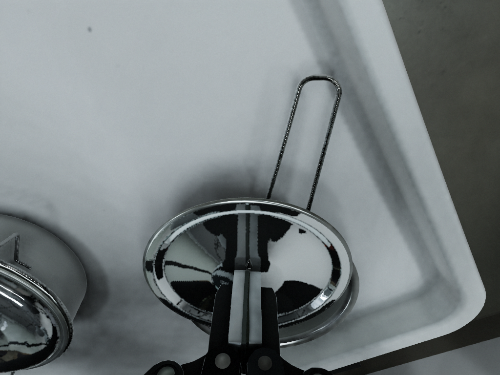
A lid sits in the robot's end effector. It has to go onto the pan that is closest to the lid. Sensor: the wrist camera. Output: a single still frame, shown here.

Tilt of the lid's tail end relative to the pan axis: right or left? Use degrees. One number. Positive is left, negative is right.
1

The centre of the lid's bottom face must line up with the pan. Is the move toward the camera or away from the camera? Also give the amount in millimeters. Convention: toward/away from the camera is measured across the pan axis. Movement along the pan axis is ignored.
away, 26.4 mm

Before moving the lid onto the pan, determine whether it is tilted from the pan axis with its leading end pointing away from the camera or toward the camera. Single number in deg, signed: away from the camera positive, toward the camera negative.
-6

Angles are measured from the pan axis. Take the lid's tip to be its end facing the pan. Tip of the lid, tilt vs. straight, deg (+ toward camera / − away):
6°

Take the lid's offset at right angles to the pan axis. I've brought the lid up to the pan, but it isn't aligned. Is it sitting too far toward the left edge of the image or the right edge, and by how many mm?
The left edge, 10.6 mm
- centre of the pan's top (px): (268, 296)
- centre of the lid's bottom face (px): (247, 273)
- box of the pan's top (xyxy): [179, 226, 359, 349]
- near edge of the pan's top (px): (267, 226)
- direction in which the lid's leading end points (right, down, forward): [0.01, -0.62, 0.79]
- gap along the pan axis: 7.3 mm
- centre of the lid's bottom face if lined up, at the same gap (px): (269, 308)
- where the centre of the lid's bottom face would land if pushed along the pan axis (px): (247, 262)
